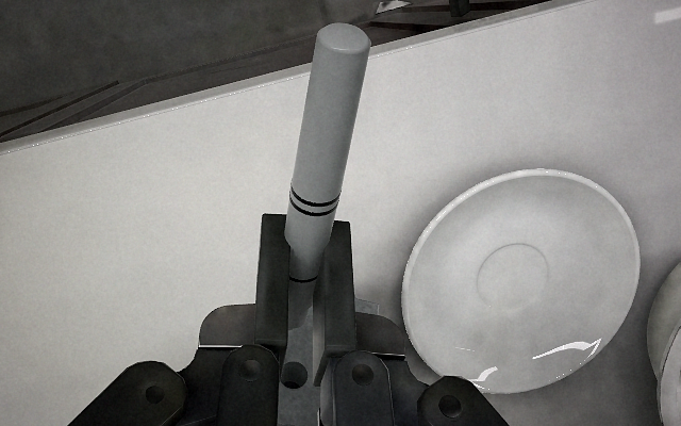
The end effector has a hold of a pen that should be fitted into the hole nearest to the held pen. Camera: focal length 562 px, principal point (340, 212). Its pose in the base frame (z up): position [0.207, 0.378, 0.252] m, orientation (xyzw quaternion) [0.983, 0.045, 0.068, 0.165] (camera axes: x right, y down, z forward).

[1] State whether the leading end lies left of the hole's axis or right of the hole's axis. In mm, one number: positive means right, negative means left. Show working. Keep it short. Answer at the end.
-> Leading end at (289, 328), hole at (293, 375)
Gap along the axis ≈ 33.3 mm
Pushed straight in, it lands at (281, 374)
Its miss has a component of 12.1 px left
Scale that way ≈ 2.81 px/mm
Offset = 12.1 / 2.81 = 4.3 mm
=> -4.3
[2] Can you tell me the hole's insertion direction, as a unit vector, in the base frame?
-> [0.00, -0.86, -0.51]
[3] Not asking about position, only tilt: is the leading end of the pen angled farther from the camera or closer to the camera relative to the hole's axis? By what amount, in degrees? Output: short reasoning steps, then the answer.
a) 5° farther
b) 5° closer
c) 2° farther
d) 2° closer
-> Leading end at (289, 328)
50 mm back along its center line: (307, 222)
If it were straight, that would be at (307, 228)
The difference has a component of 5.9 px farther from the camera
At about 3.16 px/mm, that's 5.9 / 3.16 = 1.9 mm
Its tail end leans asin(1.9 / 50) = 2° that way, so its leading end points closer to the camera
=> d
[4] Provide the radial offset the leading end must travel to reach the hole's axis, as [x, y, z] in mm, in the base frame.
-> [4.3, -0.1, 0.2]
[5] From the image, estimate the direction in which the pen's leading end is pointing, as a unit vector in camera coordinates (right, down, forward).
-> [-0.15, 0.67, 0.73]
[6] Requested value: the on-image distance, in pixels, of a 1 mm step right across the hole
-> 2.8
